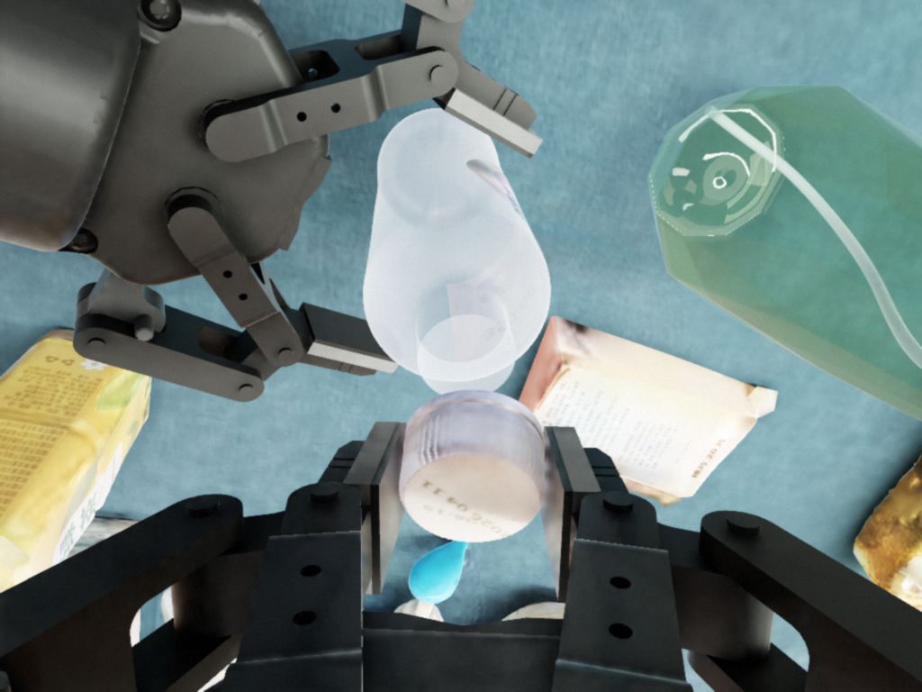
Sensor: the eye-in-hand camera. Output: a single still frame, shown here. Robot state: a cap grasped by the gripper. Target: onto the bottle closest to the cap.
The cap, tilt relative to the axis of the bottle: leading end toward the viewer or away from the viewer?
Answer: toward
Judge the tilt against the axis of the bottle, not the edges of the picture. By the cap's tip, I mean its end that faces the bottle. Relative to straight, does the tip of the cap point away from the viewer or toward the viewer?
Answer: toward
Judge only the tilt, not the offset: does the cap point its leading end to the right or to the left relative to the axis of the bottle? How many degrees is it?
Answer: right, 8.3 deg
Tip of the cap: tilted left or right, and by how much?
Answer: Right by 8.3°
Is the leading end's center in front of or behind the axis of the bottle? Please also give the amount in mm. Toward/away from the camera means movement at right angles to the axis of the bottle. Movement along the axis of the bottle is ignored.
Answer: behind, 11.7 mm
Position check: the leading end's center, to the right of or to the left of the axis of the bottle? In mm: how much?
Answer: left, 1.9 mm
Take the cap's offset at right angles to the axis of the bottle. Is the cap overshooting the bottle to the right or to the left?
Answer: left
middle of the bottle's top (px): (466, 358)
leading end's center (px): (473, 441)
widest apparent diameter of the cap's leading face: 139 px
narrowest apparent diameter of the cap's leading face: 97 px
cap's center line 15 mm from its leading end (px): (472, 491)
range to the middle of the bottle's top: 16.3 cm
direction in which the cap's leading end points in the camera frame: [0.04, -0.61, 0.79]
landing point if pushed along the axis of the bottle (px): (466, 397)
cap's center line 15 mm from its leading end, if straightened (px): (481, 483)
